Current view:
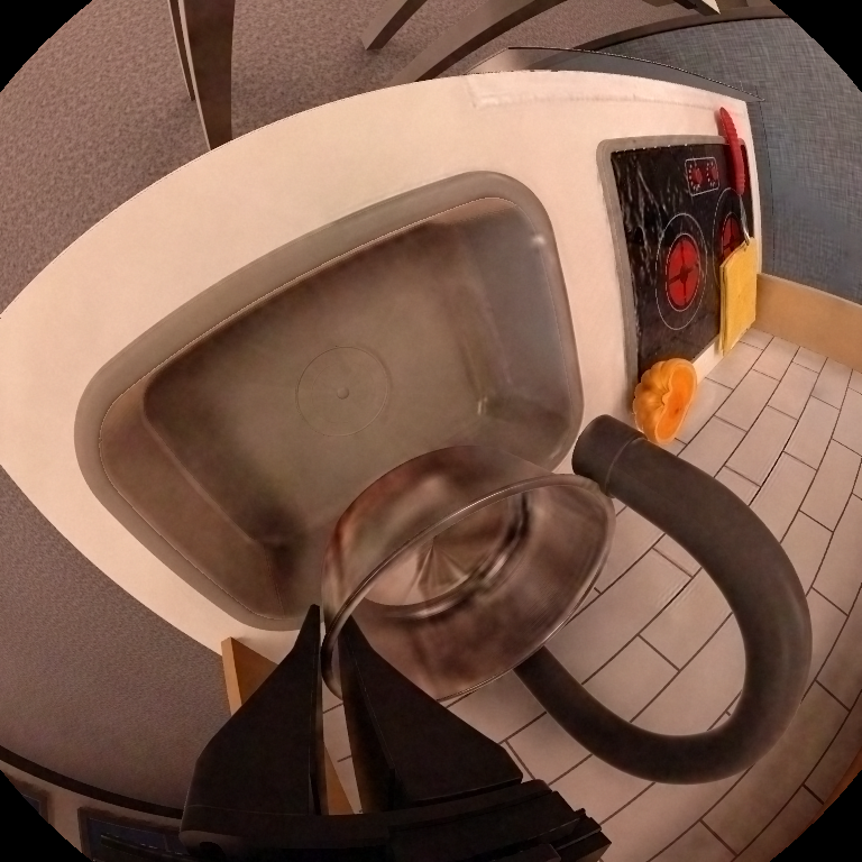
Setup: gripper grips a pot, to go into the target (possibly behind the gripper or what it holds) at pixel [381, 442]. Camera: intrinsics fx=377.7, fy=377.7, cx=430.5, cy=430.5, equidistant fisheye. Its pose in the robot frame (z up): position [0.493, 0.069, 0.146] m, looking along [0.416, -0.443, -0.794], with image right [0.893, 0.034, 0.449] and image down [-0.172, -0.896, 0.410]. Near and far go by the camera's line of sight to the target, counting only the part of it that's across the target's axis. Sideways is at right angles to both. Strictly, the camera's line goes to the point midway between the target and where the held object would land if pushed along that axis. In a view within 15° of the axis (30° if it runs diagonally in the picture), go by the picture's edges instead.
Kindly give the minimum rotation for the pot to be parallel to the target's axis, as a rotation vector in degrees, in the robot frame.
[0, 1, 0]

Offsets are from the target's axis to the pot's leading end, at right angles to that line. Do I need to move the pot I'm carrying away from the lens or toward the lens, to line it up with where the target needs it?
I need to move it toward the lens.

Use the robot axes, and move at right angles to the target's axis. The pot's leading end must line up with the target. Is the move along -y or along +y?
+y

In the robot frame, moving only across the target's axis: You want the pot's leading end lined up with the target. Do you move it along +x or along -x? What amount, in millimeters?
9 mm -x

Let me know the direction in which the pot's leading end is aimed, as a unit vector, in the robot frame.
[0.01, 0.00, -1.00]

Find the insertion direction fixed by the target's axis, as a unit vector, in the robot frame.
[0.00, 0.00, -1.00]
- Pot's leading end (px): (432, 542)
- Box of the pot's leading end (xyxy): [329, 449, 517, 612]
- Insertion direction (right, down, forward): [-0.45, -0.41, 0.79]
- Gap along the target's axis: 35 mm
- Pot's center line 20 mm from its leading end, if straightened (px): (455, 573)
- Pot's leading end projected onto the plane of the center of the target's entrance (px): (400, 499)
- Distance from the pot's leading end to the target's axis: 35 mm
